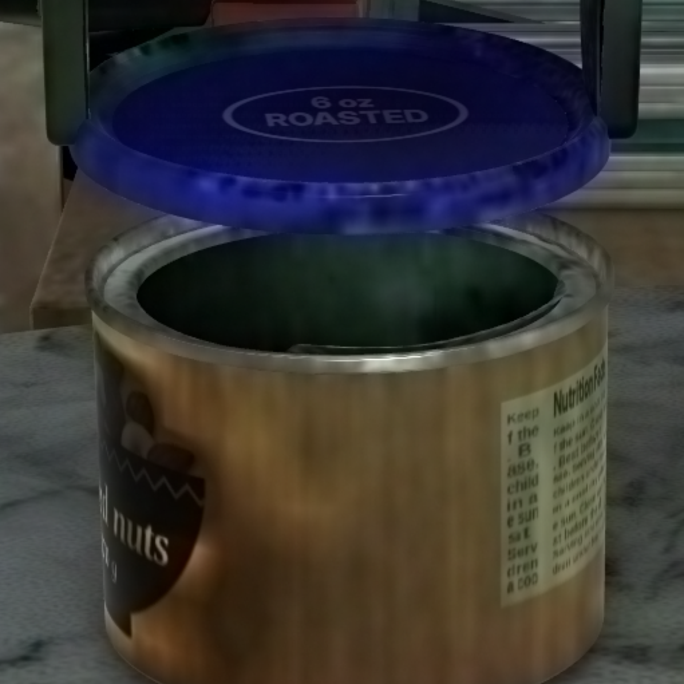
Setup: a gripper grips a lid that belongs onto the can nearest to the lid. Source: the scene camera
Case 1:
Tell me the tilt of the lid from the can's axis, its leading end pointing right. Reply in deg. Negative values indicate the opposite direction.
-1.1
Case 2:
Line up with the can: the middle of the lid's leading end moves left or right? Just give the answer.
right
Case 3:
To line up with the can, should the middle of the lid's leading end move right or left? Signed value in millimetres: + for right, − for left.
1.2
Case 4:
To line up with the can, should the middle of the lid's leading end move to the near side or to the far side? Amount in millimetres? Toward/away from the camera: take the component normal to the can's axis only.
near side, 4.2 mm
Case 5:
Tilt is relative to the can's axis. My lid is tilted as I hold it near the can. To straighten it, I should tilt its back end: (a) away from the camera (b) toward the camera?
a
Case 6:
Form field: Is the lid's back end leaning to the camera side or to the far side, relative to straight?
The back end leans 2.3° to the camera side.
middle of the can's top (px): (349, 266)
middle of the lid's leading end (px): (340, 141)
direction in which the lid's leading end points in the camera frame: [-0.02, 0.90, 0.43]
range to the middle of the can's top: 61.8 cm
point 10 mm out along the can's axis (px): (348, 207)
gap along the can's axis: 19.6 mm
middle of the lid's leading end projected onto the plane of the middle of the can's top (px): (342, 258)
